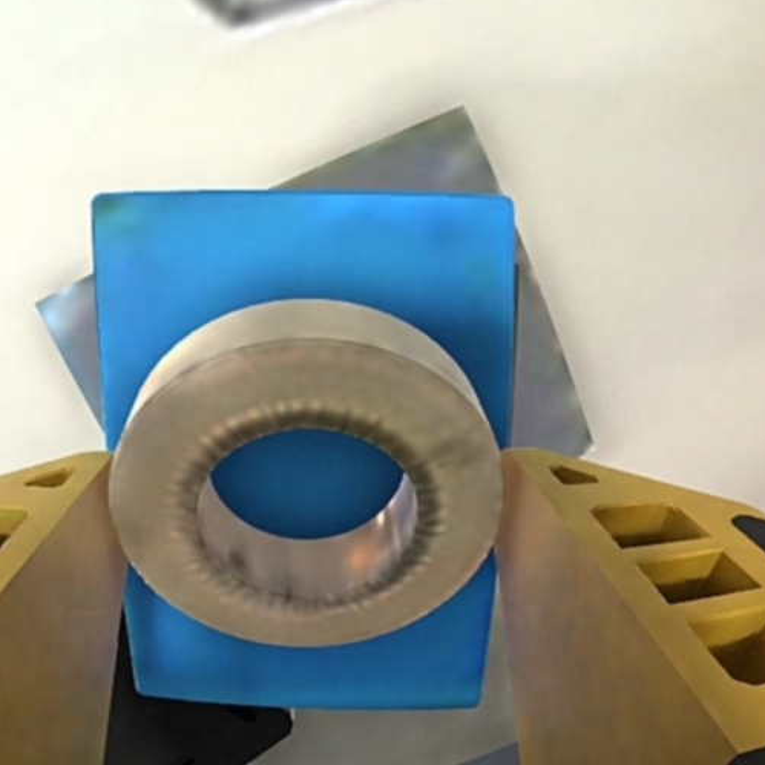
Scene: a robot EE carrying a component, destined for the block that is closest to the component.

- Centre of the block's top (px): [311, 498]
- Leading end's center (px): [306, 466]
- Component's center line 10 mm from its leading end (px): [307, 508]
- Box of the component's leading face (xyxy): [127, 298, 485, 590]
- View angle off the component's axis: 36 degrees
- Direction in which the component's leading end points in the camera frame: [0.01, -0.43, 0.91]
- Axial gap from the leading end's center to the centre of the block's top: 8.3 mm
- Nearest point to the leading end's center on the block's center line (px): [312, 520]
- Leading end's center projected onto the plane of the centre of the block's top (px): [305, 446]
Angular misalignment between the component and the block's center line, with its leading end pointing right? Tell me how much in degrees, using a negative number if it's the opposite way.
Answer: 1
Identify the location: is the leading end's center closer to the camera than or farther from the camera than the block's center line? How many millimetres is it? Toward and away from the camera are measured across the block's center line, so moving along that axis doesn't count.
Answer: Closer, 9.1 mm
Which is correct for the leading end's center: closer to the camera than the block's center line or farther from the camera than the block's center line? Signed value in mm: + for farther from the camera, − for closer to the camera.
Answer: -9.1
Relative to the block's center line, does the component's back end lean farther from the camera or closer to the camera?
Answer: Farther
